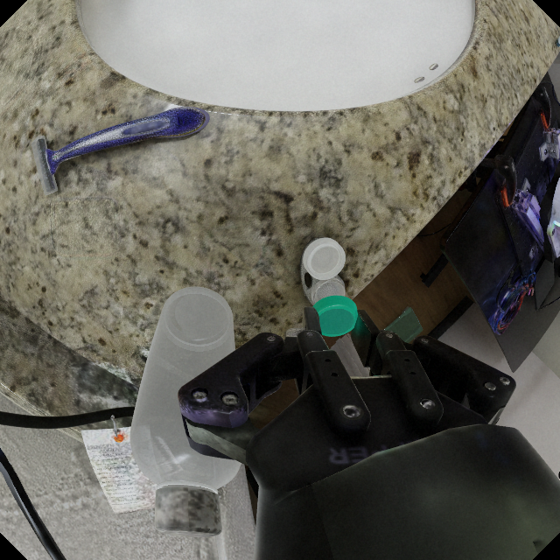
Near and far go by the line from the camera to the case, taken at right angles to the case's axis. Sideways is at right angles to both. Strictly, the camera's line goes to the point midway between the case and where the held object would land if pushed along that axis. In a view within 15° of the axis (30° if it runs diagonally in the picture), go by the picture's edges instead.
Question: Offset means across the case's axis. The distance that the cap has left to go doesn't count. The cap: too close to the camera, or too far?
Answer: Too close
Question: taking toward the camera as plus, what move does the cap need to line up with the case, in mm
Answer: -13.9 mm
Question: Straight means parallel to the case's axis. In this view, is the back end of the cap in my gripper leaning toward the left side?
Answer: Yes
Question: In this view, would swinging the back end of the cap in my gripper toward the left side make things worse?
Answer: Yes
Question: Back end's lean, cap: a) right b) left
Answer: b
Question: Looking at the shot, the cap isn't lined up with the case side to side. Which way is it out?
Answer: Left
